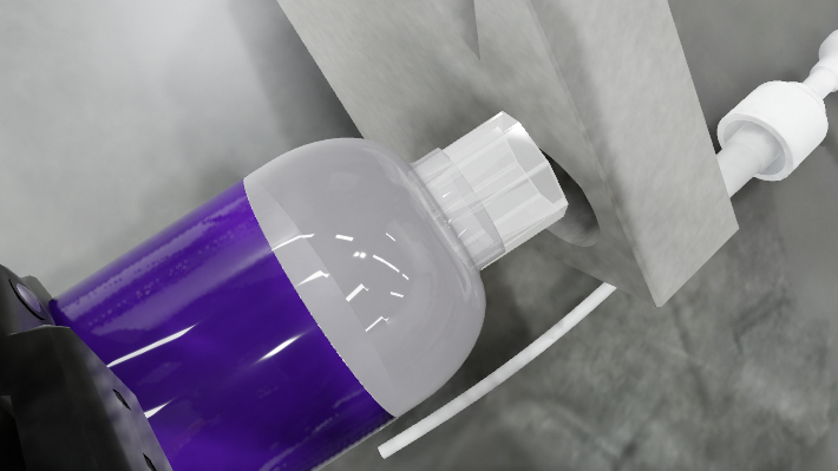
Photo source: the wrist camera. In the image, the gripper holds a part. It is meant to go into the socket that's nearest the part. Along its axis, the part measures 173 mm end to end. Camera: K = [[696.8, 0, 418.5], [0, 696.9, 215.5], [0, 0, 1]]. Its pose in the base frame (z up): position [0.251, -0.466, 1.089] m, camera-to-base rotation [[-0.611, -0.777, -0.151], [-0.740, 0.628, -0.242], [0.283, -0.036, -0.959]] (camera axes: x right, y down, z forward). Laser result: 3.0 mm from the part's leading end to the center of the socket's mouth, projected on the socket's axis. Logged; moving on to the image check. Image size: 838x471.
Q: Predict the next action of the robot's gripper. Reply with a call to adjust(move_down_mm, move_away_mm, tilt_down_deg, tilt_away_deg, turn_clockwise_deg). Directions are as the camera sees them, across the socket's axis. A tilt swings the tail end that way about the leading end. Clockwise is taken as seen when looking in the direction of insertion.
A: adjust(5.7, 11.4, 8, -11, 0)

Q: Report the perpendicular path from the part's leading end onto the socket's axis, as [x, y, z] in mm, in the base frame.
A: [-8.2, 0.0, -9.8]

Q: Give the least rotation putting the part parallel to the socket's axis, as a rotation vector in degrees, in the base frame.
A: [13, 0, 6]

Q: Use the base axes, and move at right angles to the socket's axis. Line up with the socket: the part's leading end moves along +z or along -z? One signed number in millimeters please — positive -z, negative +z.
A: 9.8

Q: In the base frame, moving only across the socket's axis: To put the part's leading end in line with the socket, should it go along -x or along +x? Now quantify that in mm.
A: -x, 8.2 mm
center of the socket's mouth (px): [545, 193]
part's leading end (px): [531, 162]
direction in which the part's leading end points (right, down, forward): [0.84, -0.54, 0.04]
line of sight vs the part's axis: 77.6°
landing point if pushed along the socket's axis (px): [543, 152]
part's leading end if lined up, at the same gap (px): [534, 203]
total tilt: 13.8°
